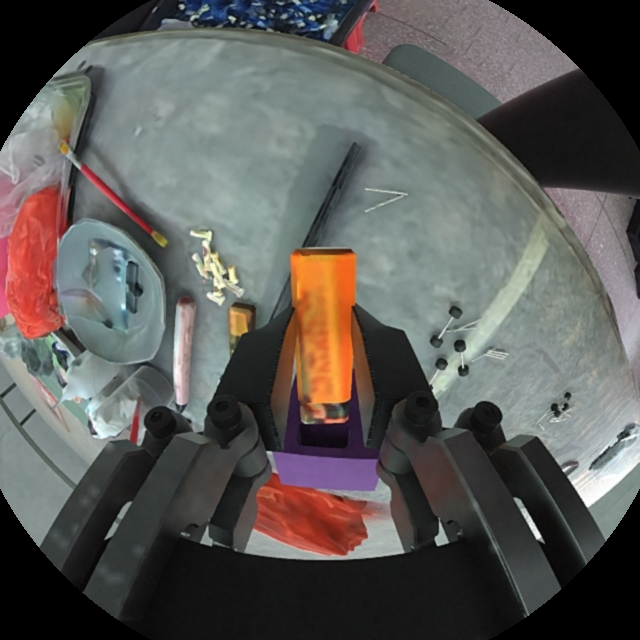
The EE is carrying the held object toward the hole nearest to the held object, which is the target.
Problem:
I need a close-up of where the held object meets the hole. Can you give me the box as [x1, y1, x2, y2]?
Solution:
[180, 180, 460, 460]
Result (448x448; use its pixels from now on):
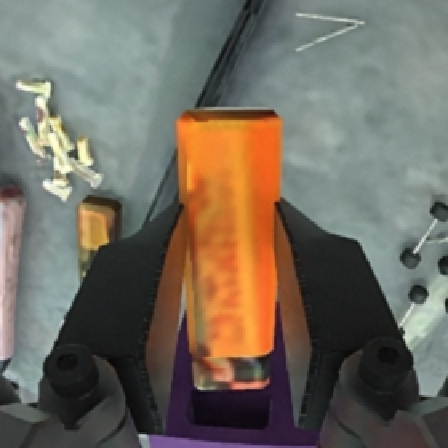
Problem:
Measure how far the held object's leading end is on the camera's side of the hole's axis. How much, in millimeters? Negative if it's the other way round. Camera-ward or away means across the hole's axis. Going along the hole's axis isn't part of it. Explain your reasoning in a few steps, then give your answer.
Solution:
Leading end at (231, 382), hole at (228, 410)
Gap along the axis ≈ 14.3 mm
Pushed straight in, it lands at (231, 409)
Its miss has a component of 1.0 px further from the camera
Scale that way ≈ 2.26 px/mm
Offset = 1.0 / 2.26 = 0.4 mm
=> -0.4
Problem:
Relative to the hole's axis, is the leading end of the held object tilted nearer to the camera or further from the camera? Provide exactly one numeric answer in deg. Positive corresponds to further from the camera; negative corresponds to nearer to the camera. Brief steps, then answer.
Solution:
If it were straight, the held object would be seen about 41° from end-on
It's seen about 47° from end-on
Its tail end leans 47 - 41 = 6° further from the camera, so its leading end points nearer to the camera
=> -6
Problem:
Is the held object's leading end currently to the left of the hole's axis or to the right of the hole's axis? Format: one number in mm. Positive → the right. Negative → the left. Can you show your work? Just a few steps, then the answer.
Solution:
Leading end at (231, 382), hole at (228, 410)
Gap along the axis ≈ 14.3 mm
Pushed straight in, it lands at (231, 409)
Its miss has a component of 2.1 px to the right
Scale that way ≈ 2.95 px/mm
Offset = 2.1 / 2.95 = 0.7 mm
=> 0.7
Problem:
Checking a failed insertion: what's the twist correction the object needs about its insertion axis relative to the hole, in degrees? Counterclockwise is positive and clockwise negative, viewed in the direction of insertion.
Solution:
-8°
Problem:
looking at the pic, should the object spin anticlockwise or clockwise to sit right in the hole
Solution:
clockwise
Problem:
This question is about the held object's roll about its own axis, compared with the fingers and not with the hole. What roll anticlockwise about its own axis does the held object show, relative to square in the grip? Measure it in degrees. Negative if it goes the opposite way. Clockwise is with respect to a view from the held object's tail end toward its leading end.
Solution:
2
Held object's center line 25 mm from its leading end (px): (230, 318)
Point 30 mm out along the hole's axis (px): (228, 348)
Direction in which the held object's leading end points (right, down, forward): [0.01, 0.94, 0.35]
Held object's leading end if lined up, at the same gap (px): (228, 383)
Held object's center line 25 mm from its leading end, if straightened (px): (231, 323)
